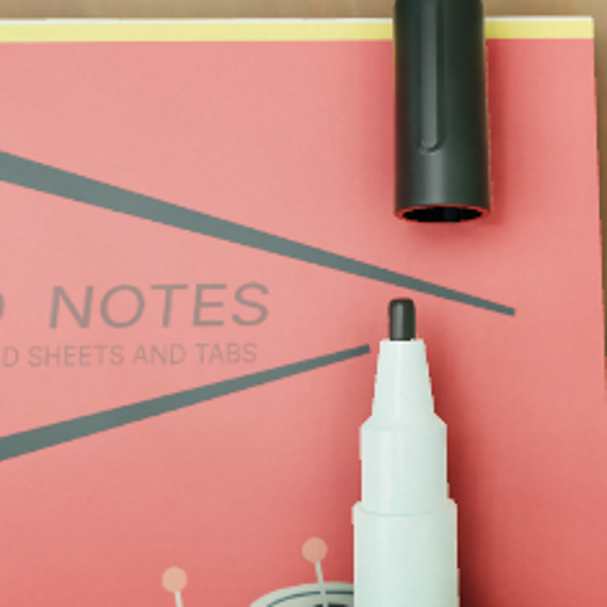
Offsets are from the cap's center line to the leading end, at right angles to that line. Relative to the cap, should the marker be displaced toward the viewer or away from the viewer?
Away from the viewer

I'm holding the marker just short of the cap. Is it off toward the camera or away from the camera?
It's off toward the camera.

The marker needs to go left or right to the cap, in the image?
Right

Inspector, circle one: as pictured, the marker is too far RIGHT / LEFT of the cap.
Left

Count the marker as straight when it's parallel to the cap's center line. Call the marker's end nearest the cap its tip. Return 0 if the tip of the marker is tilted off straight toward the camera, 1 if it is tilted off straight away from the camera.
0
